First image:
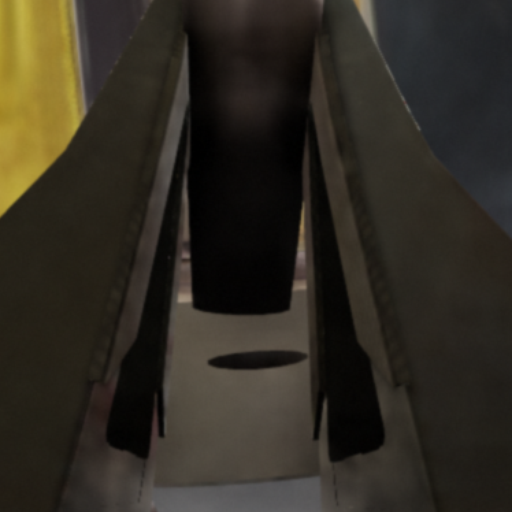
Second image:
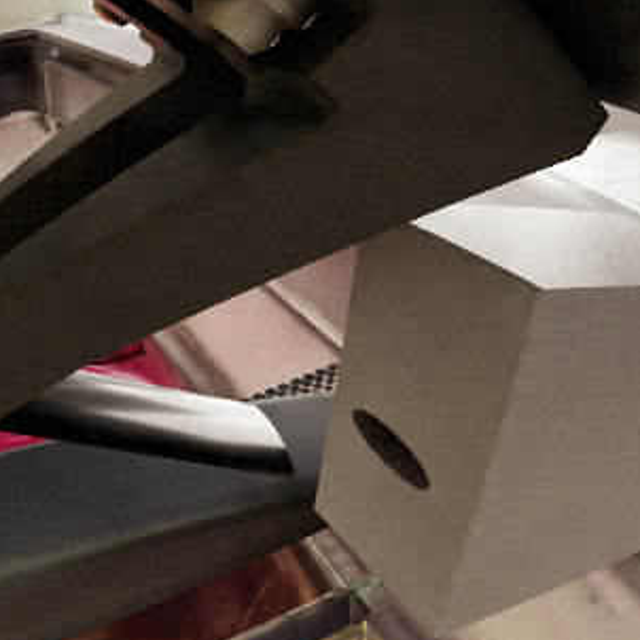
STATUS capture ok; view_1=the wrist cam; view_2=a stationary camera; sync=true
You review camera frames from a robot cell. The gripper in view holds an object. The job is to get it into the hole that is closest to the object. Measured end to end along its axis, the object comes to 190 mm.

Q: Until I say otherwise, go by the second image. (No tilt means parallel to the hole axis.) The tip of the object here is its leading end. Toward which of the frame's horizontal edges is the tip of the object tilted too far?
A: Toward the bottom edge
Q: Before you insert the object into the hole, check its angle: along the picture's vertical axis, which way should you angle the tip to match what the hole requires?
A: Up
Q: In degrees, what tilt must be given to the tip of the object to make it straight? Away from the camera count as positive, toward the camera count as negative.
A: -3°
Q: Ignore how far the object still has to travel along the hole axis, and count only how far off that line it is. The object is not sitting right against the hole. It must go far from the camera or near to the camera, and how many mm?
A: Far from the camera, by 3.5 mm.
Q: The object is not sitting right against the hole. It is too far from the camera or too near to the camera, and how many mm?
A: Too near to the camera, by 3.5 mm.
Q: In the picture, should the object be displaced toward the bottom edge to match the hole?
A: Yes
